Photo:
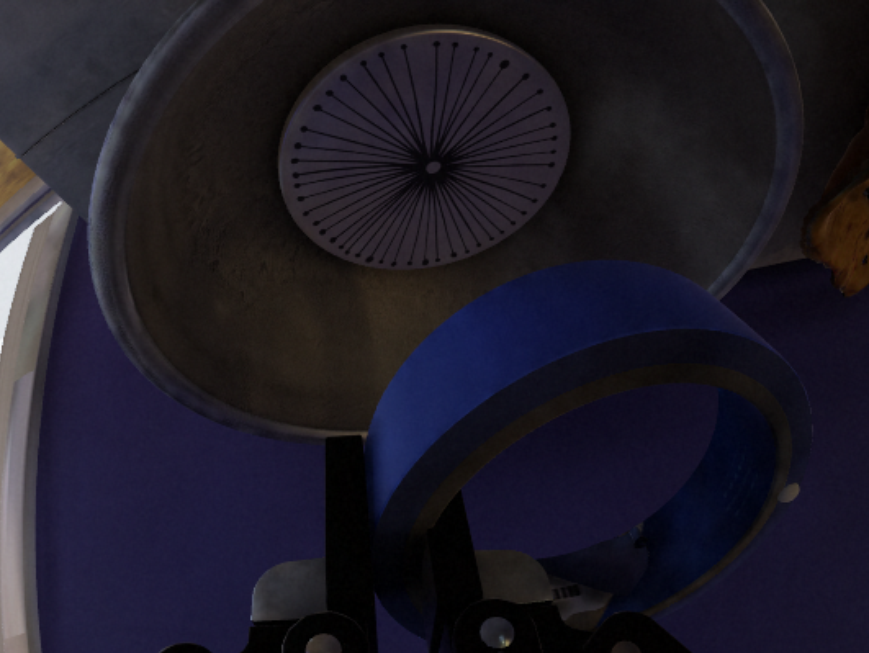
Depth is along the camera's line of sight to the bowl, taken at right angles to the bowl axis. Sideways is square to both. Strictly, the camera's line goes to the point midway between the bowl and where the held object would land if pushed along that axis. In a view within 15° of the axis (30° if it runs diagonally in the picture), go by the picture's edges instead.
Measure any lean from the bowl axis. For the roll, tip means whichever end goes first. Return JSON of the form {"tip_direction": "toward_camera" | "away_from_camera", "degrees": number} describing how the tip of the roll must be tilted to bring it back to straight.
{"tip_direction": "toward_camera", "degrees": 27}

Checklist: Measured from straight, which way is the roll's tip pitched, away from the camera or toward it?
The tip is pitched 27° away from the camera.

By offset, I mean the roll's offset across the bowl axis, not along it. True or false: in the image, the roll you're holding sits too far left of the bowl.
False

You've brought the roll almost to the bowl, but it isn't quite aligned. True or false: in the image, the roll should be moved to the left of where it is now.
True

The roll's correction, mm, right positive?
-2 mm
